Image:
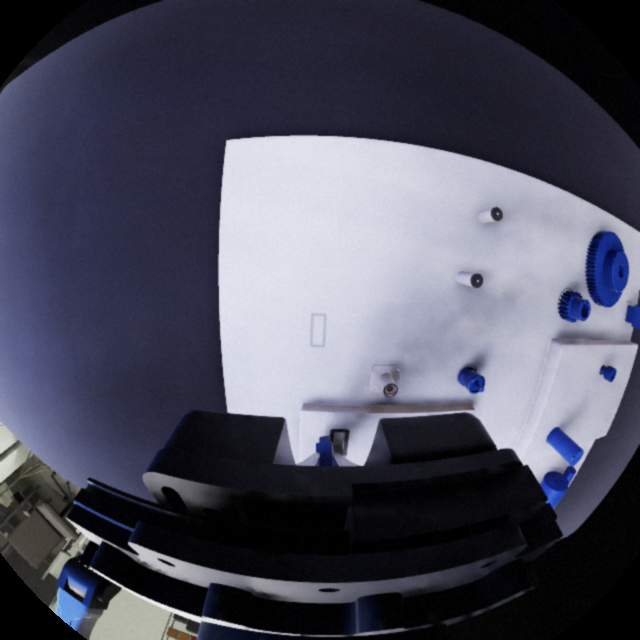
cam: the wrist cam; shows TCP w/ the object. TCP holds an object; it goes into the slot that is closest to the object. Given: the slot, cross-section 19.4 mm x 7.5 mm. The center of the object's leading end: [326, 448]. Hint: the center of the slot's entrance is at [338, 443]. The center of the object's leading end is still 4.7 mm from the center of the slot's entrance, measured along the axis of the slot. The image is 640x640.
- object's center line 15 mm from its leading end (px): [326, 461]
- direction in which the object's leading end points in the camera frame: [0.04, -0.10, 0.99]
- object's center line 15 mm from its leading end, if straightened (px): [326, 464]
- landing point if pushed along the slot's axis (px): [326, 443]
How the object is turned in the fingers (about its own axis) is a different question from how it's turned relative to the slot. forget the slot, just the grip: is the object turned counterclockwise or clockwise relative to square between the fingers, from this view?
counterclockwise
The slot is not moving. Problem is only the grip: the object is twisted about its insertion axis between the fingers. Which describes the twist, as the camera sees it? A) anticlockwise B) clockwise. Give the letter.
A
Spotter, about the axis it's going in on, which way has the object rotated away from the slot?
Counterclockwise
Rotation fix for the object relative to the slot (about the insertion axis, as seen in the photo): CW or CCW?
CW
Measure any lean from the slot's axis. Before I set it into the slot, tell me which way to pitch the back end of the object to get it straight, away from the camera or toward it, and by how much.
Away from the camera by 8°
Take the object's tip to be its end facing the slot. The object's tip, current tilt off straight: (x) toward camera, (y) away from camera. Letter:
y
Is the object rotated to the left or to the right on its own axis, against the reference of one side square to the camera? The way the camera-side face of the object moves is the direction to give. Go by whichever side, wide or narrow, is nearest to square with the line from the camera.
left
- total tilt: 8°
